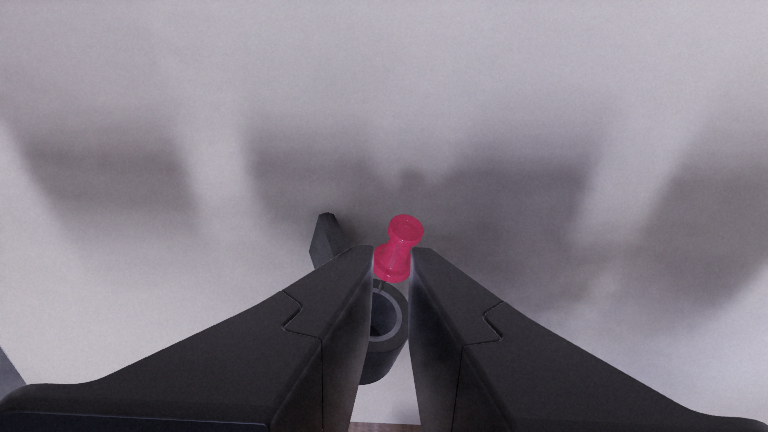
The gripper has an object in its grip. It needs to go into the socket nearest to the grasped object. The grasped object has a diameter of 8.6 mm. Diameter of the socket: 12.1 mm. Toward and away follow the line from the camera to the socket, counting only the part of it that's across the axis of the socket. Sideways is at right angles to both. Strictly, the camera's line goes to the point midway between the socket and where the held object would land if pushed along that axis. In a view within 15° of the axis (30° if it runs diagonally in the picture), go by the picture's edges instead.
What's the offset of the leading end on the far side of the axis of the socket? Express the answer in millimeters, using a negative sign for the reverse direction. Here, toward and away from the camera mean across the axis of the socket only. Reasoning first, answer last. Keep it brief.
Leading end at (378, 293), socket at (372, 313)
Gap along the axis ≈ 14.8 mm
Pushed straight in, it lands at (363, 327)
Its miss has a component of 16.5 px toward the camera
Scale that way ≈ 3.65 px/mm
Offset = 16.5 / 3.65 = 4.5 mm
Answer: -4.5
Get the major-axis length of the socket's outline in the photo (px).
51 px
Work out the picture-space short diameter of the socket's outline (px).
43 px
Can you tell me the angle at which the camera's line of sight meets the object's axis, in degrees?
35°
